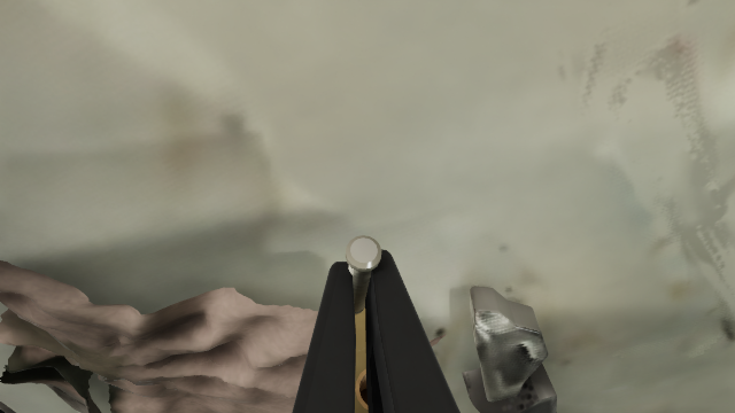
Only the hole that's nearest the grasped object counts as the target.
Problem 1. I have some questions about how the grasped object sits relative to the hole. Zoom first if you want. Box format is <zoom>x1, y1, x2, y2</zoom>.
<zoom>190, 133, 470, 413</zoom>
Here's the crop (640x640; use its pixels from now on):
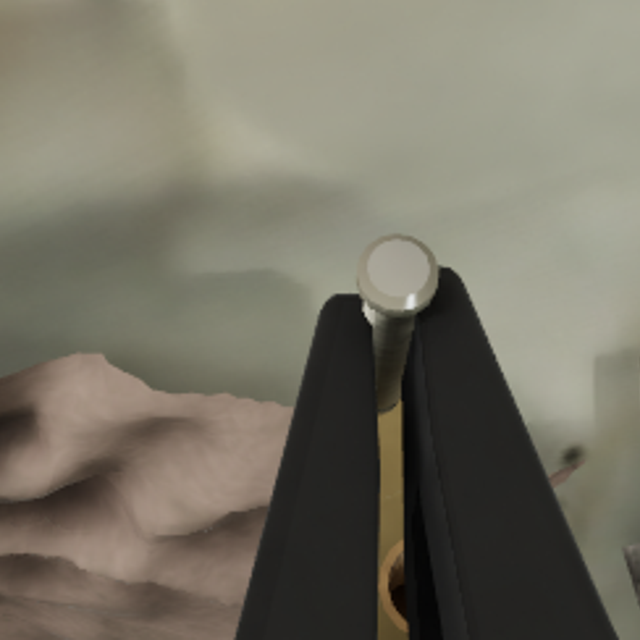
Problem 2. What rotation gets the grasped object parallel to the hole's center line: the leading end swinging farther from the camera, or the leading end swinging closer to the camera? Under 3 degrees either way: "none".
closer
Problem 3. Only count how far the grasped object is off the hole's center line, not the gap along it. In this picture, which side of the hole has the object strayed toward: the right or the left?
It has strayed toward the left.
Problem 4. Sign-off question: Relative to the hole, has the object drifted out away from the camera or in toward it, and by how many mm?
Out away from the camera, 8.3 mm
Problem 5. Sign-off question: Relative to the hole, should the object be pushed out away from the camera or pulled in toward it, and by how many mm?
In toward the camera, 8.3 mm
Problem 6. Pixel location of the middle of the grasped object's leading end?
[377, 396]
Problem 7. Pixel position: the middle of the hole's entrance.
[431, 584]
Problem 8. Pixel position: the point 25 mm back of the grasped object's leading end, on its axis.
[394, 292]
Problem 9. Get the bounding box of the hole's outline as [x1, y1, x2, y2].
[387, 539, 475, 630]
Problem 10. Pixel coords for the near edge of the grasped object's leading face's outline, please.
[371, 417]
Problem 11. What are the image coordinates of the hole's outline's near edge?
[420, 629]
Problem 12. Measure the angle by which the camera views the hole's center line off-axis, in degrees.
14.5 degrees
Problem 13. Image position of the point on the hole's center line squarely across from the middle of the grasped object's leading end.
[459, 514]
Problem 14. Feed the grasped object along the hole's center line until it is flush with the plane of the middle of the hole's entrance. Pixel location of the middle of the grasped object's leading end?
[364, 482]
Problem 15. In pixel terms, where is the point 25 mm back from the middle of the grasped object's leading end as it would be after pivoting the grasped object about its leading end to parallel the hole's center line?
[398, 262]
